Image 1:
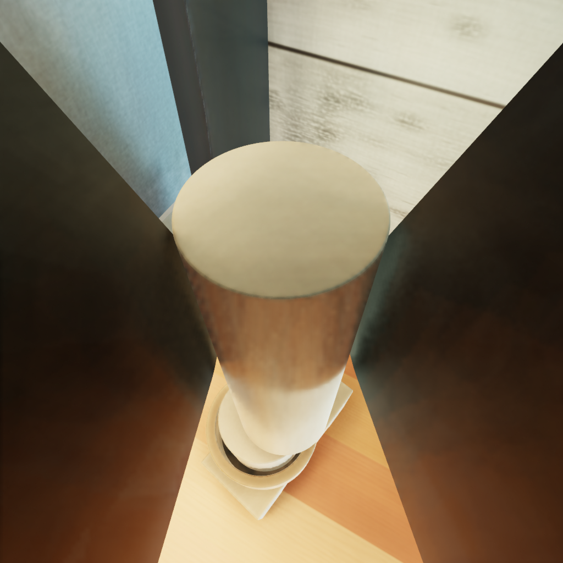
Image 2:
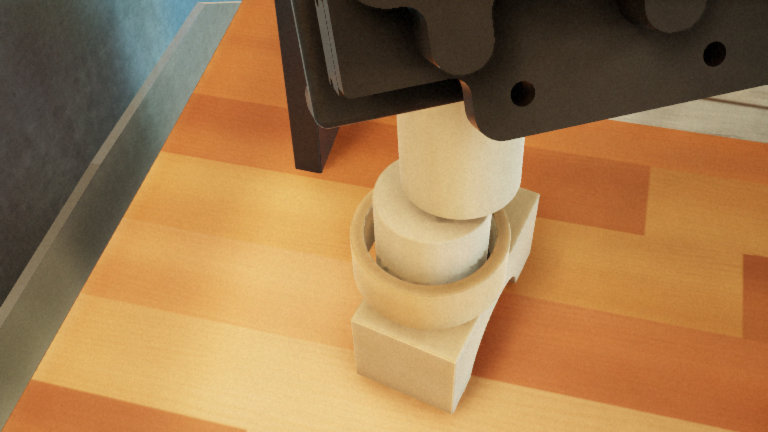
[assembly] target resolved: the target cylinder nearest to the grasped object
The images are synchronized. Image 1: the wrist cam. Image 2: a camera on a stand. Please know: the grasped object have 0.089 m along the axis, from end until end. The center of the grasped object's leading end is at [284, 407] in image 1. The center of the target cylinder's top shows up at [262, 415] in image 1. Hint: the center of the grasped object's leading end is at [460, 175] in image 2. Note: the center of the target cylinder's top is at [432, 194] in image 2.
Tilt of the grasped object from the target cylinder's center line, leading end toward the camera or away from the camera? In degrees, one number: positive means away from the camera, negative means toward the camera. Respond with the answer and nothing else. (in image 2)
-4
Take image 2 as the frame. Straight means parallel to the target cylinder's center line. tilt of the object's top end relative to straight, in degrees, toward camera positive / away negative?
-4°
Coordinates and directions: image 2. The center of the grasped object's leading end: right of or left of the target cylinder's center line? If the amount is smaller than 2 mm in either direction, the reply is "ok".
Right
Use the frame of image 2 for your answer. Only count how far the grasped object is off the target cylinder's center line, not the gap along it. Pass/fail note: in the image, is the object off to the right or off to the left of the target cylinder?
Off to the right
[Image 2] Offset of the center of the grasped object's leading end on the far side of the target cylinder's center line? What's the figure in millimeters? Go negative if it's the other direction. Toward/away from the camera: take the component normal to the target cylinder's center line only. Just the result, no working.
+4.0
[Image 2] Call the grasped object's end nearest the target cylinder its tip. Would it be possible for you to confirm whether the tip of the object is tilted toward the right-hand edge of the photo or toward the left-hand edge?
It is tilted toward the right-hand edge.
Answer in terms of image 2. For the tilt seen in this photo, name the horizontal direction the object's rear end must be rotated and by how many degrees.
Right, 2°
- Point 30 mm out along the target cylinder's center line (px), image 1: [256, 391]
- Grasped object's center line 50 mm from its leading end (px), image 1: [283, 339]
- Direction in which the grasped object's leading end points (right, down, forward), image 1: [0.01, 0.57, 0.82]
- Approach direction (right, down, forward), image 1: [0.01, 0.51, 0.86]
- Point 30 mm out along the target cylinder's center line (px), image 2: [434, 103]
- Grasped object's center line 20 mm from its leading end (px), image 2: [461, 112]
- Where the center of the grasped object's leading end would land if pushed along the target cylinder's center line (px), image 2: [459, 182]
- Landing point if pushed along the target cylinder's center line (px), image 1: [284, 409]
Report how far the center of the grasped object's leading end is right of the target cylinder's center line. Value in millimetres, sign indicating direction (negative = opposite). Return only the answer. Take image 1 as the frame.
+7.3
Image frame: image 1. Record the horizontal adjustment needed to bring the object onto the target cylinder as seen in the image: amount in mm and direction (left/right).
7.3 mm left
